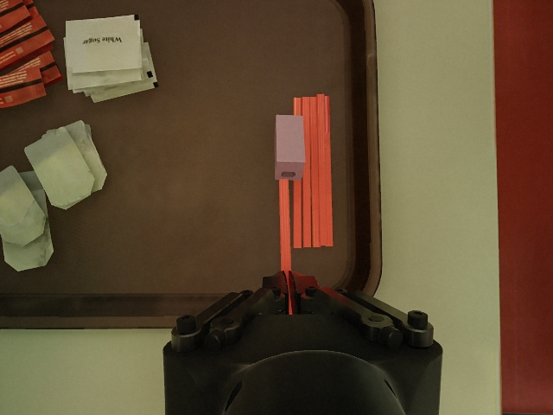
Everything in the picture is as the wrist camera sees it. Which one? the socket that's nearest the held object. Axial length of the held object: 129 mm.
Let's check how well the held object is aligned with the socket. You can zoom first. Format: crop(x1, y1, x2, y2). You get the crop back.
crop(230, 150, 330, 250)
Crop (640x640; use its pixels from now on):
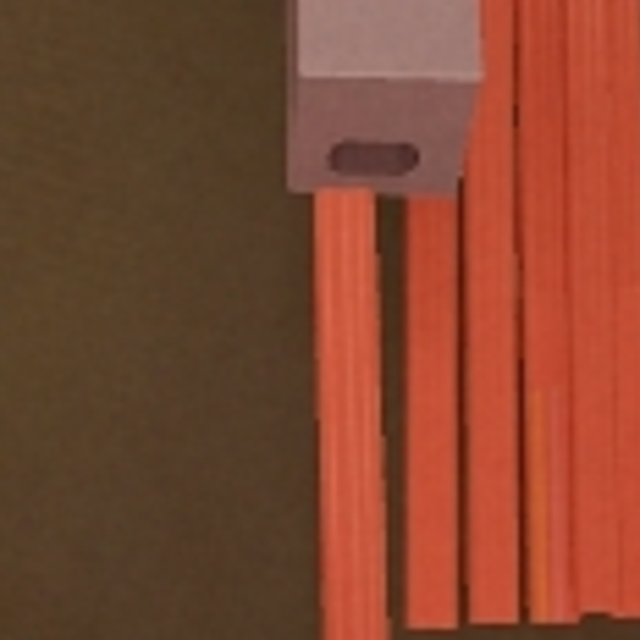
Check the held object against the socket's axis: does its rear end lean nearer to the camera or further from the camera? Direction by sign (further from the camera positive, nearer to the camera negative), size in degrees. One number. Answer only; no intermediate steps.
14
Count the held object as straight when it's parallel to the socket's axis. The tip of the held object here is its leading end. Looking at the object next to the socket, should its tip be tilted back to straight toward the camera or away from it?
Its tip should be tilted back away from the camera.
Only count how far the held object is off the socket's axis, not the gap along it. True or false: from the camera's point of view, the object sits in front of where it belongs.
True
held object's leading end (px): (344, 193)
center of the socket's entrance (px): (373, 158)
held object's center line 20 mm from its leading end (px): (348, 368)
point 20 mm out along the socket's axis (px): (377, 308)
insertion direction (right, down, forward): [-0.01, -0.88, 0.48]
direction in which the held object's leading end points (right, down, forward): [-0.02, -0.96, 0.26]
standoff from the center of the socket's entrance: 9.8 mm
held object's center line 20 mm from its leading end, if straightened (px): (347, 352)
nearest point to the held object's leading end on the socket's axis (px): (375, 230)
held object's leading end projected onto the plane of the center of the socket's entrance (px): (342, 119)
